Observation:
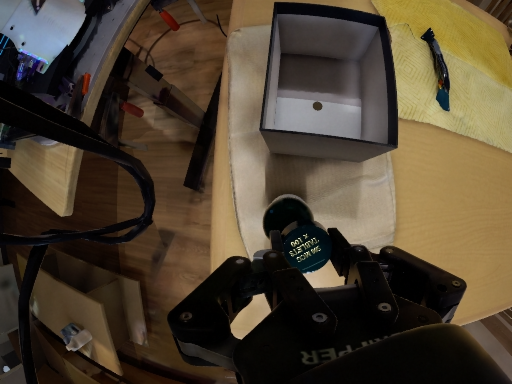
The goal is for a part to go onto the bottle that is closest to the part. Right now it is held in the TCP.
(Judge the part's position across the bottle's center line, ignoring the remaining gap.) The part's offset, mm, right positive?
12 mm
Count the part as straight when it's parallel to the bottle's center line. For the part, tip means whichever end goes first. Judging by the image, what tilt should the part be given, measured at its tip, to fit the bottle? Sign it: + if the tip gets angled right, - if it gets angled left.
5°
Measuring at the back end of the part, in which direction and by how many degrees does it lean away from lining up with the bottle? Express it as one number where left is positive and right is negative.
-5°
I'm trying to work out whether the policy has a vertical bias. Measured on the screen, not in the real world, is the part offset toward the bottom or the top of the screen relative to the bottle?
Bottom
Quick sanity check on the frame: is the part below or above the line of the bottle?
Below
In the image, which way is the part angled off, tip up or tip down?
Tip up
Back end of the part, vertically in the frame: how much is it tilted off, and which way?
12°, down
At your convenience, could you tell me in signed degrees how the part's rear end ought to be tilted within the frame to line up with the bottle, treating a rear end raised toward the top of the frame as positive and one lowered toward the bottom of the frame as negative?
+12°
